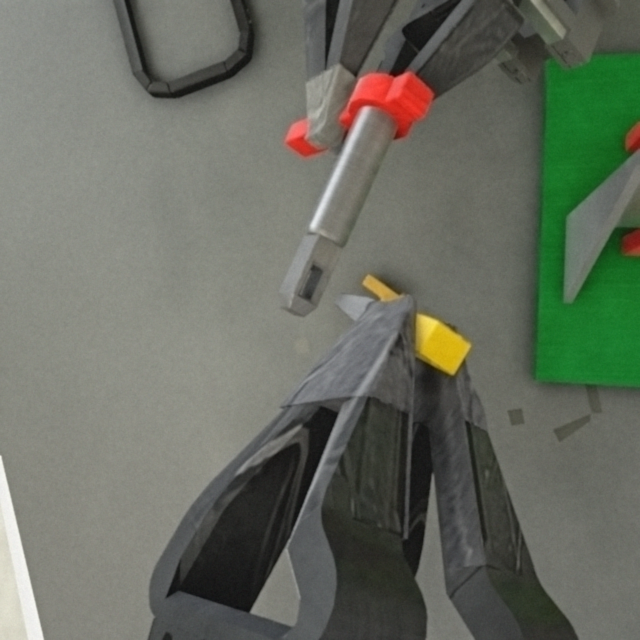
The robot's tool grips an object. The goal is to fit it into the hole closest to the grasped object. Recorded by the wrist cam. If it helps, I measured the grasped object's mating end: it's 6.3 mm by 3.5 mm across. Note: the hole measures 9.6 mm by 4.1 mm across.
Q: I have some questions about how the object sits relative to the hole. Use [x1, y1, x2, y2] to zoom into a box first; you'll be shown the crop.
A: [260, 230, 390, 360]
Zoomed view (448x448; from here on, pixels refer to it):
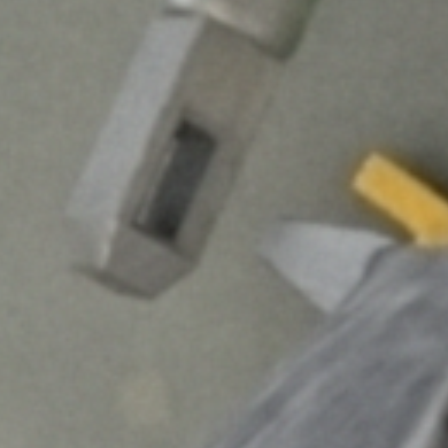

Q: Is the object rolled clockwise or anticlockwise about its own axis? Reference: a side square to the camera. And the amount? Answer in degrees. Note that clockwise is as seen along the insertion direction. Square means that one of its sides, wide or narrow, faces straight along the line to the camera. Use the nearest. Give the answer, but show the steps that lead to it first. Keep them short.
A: Across its leading end, its midline runs from [265, 266] to [292, 220]
Square to the camera, that would run from [267, 268] to [290, 219]
So it's rolled about 8° clockwise
Final answer: clockwise, 8°

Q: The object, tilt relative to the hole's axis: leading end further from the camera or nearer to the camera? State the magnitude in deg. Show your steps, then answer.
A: Leading end at [278, 243]
10 mm back along its center line: [339, 271]
If it were straight, that would be at [349, 248]
The difference has a component of 7.6 px nearer to the camera
At about 10.44 px/mm, that's 7.6 / 10.44 = 0.7 mm
Its tail end leans asin(0.7 / 10) = 4° that way, so its leading end points further from the camera
Final answer: further, 4°

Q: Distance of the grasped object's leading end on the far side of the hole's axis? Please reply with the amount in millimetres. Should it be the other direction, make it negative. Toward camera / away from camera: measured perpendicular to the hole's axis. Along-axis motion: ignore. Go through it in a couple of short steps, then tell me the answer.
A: Leading end at [278, 243], hole at [184, 180]
Gap along the axis ≈ 3.2 mm
Pushed straight in, it lands at [257, 242]
Its miss has a component of 76.3 px further from the camera
Scale that way ≈ 10.25 px/mm
Offset = 76.3 / 10.25 = 7.4 mm
Final answer: +7.4

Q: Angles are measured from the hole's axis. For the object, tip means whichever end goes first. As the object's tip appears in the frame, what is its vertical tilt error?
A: Tip tilted up

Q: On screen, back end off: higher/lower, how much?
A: Lower, 10°
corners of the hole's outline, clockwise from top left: [187, 112], [229, 138], [181, 247], [138, 222]
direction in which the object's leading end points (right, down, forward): [-0.44, -0.24, 0.86]
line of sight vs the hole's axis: 31°
